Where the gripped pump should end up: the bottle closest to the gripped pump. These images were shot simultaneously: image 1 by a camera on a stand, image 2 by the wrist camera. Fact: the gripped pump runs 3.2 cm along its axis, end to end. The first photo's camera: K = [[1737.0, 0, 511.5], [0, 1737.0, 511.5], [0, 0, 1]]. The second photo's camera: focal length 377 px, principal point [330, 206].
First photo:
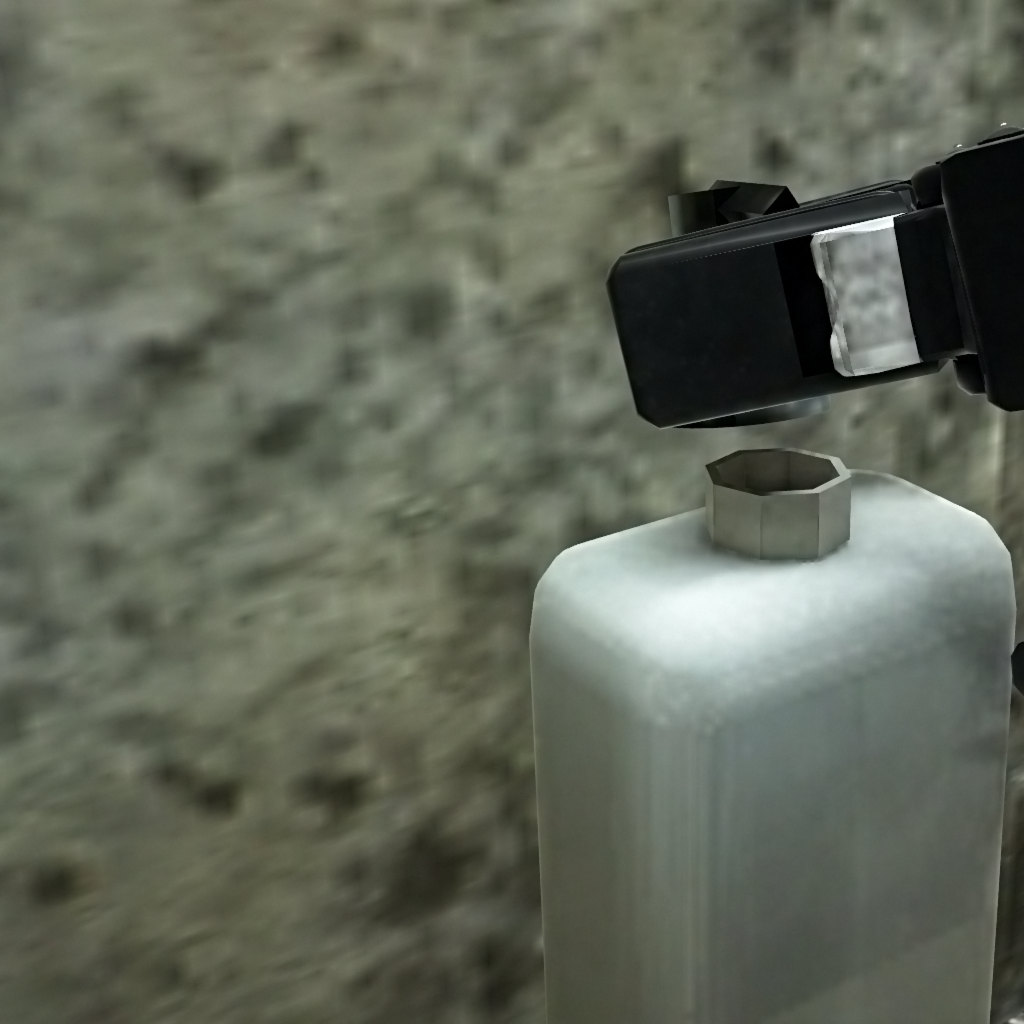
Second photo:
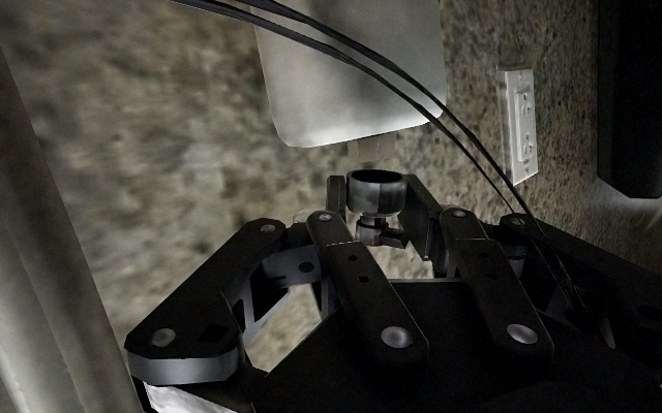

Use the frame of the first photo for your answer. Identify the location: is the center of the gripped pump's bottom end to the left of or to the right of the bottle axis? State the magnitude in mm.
4.6 mm left
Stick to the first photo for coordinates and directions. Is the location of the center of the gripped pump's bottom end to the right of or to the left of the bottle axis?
Left
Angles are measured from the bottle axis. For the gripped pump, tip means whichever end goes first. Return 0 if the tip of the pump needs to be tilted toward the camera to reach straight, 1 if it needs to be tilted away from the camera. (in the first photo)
1
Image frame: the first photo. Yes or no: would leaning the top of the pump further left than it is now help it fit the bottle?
no
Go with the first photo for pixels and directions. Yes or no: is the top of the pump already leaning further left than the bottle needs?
yes
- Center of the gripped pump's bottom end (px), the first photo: [742, 417]
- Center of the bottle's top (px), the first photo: [777, 470]
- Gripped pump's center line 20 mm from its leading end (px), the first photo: [725, 268]
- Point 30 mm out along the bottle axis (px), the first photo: [779, 251]
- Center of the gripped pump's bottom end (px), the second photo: [376, 174]
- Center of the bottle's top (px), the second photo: [374, 158]
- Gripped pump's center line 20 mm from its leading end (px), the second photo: [372, 218]
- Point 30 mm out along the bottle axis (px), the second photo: [384, 228]
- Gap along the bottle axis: 7.6 mm
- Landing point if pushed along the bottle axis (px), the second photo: [374, 156]
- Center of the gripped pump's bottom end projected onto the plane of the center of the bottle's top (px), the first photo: [742, 470]
